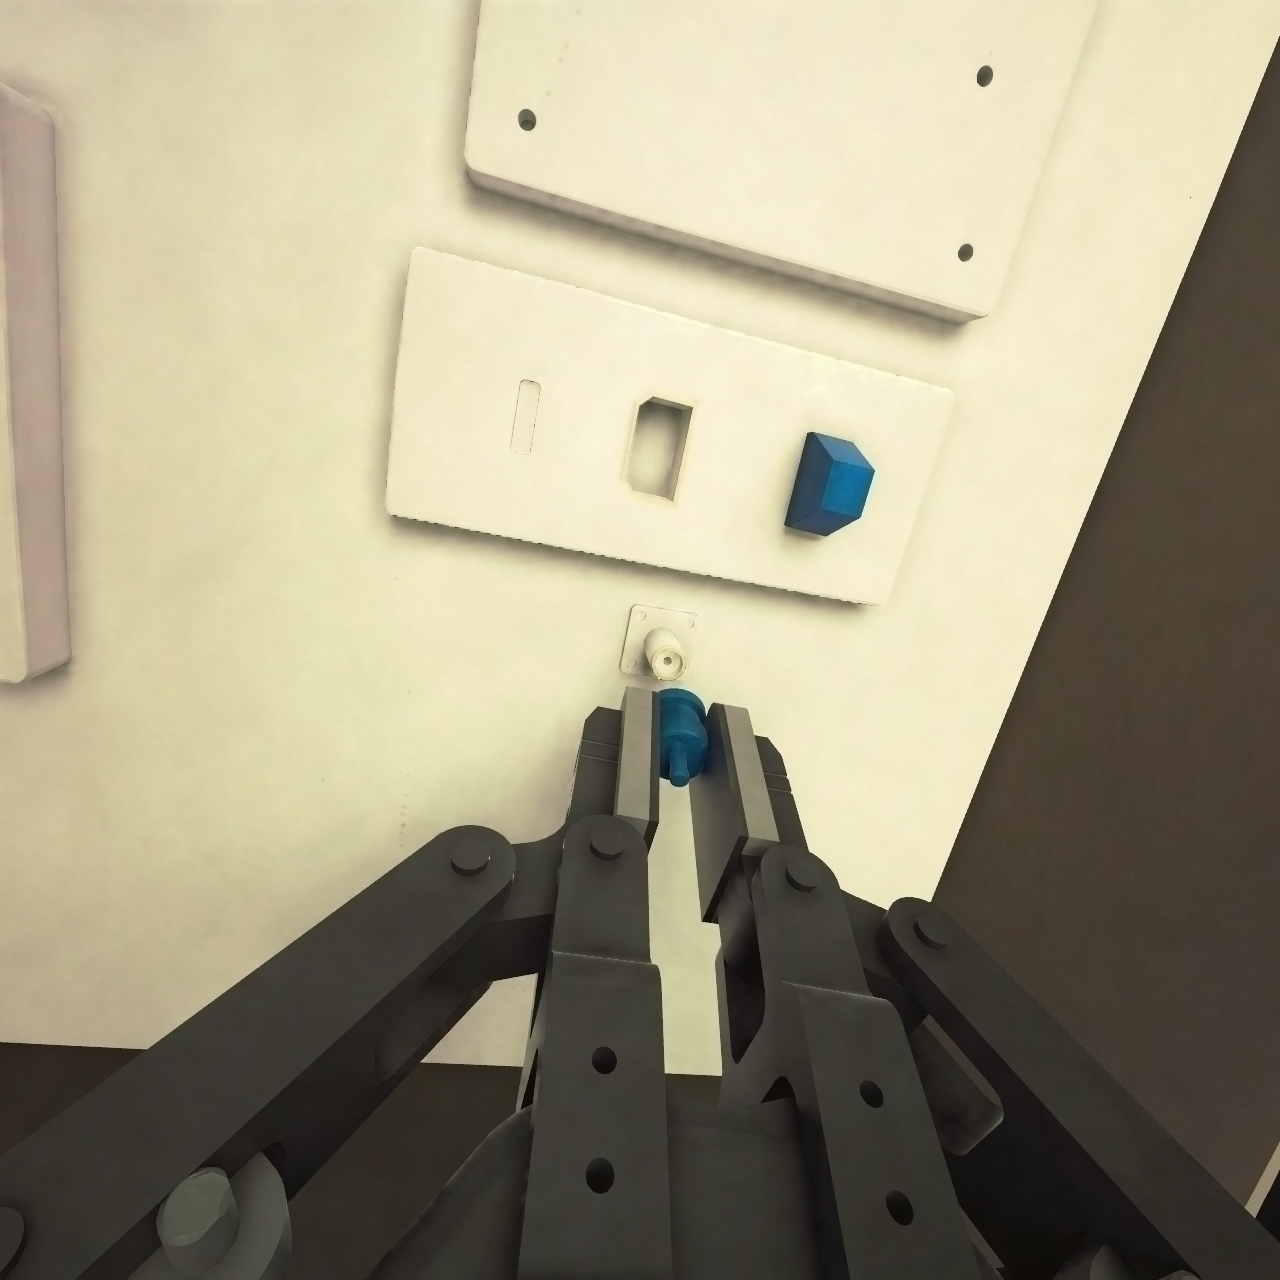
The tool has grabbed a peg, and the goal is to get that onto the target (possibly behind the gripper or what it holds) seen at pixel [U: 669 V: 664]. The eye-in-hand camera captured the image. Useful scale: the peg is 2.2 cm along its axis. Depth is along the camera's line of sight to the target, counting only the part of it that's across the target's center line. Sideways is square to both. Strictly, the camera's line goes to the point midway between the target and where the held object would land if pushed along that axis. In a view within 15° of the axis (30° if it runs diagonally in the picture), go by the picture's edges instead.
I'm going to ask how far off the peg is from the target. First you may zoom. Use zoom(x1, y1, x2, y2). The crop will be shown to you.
zoom(580, 610, 800, 830)
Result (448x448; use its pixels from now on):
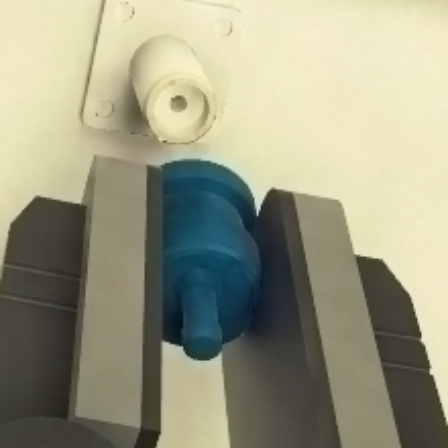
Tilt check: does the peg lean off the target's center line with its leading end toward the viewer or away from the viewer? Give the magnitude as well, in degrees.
toward, 9 deg
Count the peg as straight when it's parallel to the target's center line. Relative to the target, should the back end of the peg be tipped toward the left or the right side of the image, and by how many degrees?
Toward the right side, 11 degrees
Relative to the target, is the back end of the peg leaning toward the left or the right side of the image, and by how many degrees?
Toward the left side, 11 degrees
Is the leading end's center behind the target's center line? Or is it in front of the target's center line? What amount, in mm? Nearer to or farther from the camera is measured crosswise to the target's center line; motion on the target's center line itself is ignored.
behind, 9 mm
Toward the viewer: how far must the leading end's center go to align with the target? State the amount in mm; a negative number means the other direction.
9
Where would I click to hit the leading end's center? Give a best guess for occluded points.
(190, 208)
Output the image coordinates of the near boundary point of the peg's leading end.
(165, 158)
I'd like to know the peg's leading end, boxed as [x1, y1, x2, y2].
[126, 155, 255, 258]
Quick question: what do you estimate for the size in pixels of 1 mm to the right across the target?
9.2
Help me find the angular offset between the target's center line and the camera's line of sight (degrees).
22 deg
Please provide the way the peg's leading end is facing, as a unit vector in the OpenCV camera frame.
[0.00, -0.50, 0.86]
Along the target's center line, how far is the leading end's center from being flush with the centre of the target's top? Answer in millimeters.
4 mm
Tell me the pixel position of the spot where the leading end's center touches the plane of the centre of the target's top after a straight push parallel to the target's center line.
(183, 192)
